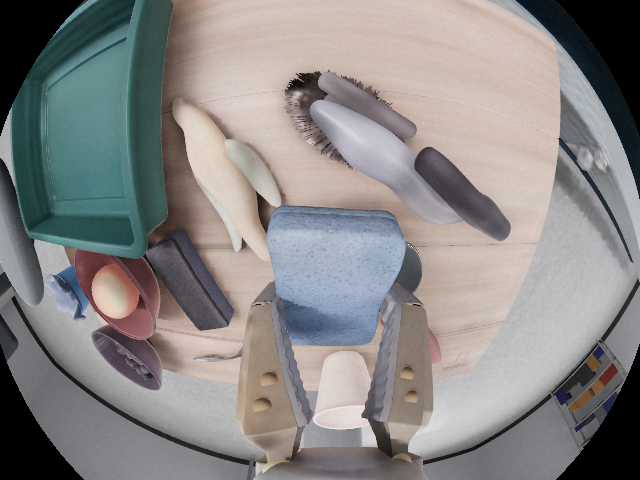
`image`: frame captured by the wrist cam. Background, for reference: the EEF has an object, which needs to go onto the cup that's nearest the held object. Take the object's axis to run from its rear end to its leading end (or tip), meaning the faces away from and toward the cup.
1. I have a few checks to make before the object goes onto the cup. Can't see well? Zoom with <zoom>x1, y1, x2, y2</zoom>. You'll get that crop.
<zoom>130, 130, 460, 460</zoom>
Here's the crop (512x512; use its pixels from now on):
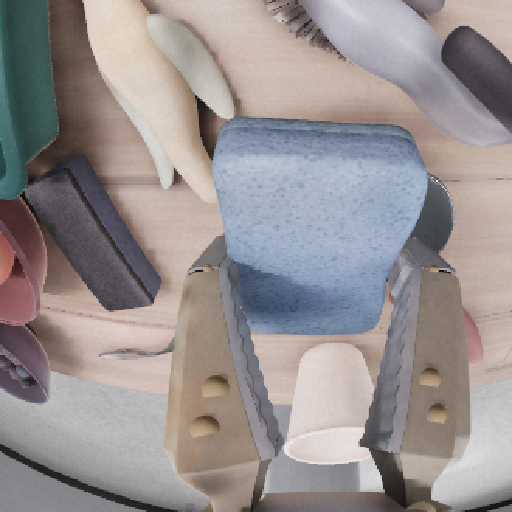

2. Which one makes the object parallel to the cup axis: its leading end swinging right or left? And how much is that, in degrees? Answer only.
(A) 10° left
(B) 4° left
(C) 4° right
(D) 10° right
B

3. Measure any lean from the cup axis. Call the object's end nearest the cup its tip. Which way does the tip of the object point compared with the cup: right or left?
Right
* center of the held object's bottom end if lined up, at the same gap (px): (397, 253)

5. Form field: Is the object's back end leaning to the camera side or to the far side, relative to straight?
The back end leans 14° to the far side.

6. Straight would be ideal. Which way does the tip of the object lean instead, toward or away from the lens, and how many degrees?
Toward the lens, 14°
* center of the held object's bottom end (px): (314, 235)
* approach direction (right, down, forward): [0.01, -0.43, 0.90]
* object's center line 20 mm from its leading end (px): (315, 277)
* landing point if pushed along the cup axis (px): (312, 214)
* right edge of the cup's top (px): (455, 213)

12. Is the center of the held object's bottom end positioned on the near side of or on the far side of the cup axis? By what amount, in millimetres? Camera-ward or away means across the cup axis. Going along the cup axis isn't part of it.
near side, 19.0 mm

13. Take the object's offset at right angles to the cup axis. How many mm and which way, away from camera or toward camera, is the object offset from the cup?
19.0 mm toward the camera.
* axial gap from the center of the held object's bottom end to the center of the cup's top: 16.3 mm
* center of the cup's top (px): (389, 231)

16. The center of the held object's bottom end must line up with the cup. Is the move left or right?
right

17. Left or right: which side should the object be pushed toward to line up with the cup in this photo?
right

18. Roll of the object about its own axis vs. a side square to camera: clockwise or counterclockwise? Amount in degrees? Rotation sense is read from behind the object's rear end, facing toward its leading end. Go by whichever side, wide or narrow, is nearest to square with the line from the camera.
clockwise, 3°
